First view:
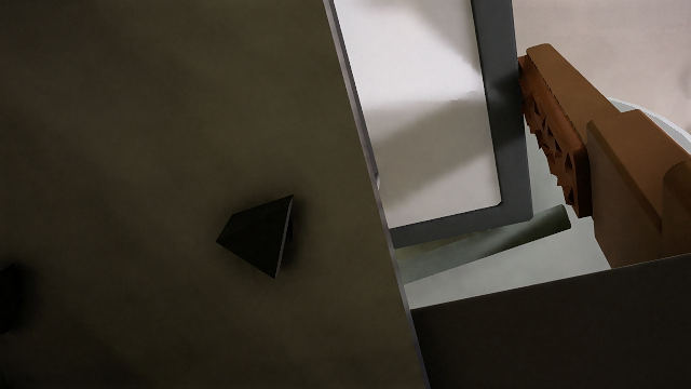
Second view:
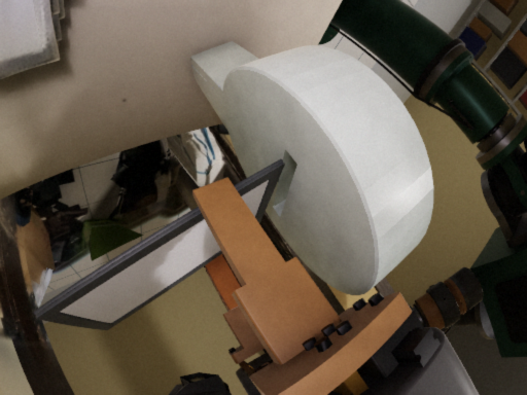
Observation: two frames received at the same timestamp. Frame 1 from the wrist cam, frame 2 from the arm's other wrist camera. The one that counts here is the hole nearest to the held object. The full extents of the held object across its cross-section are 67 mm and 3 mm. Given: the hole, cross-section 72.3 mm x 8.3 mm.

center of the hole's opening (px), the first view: [419, 266]
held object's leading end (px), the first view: [390, 246]
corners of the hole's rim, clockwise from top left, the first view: [298, 297], [563, 203], [572, 228], [294, 321]
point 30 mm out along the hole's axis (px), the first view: [358, 179]
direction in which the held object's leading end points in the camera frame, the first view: [0.28, 0.68, 0.68]
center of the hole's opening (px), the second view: [282, 191]
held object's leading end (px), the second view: [267, 200]
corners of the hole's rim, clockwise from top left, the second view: [285, 148], [297, 164], [279, 217], [273, 207]
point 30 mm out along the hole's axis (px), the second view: [232, 220]
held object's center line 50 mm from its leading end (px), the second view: [187, 253]
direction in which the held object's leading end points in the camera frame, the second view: [0.74, -0.48, 0.48]
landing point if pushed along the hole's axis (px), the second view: [280, 192]
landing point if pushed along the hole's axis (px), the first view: [406, 269]
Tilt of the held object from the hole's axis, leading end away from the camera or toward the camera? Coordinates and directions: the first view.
away
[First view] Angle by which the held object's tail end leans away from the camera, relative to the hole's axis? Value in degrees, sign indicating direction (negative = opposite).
-12
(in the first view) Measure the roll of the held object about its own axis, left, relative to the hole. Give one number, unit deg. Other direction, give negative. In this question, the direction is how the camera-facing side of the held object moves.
-3
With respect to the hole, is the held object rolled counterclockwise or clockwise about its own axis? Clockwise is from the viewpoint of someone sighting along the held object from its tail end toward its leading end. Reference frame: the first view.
counterclockwise
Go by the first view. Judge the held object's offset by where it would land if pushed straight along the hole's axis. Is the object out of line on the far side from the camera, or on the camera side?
On the far side from the camera, 2.1 mm.
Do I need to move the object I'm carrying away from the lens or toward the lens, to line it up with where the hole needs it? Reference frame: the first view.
I need to move it toward the lens.
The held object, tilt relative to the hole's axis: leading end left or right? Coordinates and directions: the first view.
left
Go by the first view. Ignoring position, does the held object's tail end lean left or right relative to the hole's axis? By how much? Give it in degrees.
right, 10°
